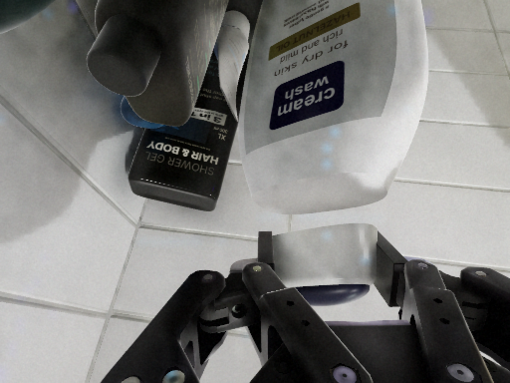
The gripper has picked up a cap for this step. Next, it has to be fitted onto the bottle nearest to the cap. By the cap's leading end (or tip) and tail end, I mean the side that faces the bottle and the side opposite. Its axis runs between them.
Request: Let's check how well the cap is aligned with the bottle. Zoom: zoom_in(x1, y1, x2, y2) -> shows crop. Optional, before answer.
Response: zoom_in(180, 100, 440, 360)
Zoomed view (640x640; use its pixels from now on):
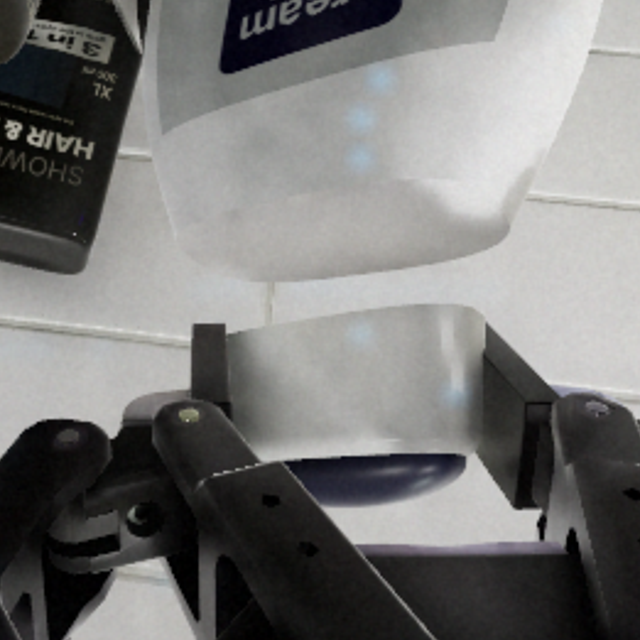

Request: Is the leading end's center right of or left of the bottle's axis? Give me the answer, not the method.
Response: right

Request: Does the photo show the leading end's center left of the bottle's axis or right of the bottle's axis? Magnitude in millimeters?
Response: right, 2 mm

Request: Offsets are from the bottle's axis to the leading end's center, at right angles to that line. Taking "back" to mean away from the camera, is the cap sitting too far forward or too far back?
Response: too far back

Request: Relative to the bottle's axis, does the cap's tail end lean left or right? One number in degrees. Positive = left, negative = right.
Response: -7

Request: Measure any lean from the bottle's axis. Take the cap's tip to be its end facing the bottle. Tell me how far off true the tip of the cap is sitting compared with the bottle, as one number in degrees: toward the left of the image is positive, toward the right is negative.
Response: 7°

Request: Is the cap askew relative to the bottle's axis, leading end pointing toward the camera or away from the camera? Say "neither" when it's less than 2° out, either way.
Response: toward

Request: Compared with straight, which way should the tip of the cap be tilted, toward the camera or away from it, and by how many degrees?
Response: Away from the camera, 7°

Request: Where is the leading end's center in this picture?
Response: (337, 334)

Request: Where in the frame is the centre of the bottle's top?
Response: (330, 239)

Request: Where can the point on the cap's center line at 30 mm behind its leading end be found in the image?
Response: (350, 482)

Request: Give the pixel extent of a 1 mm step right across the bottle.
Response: 5.6

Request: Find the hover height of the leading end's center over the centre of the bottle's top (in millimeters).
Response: 7 mm

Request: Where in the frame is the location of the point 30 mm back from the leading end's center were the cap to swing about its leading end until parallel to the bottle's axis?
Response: (330, 479)

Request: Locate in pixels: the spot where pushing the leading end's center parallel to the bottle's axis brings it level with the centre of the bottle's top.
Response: (338, 305)
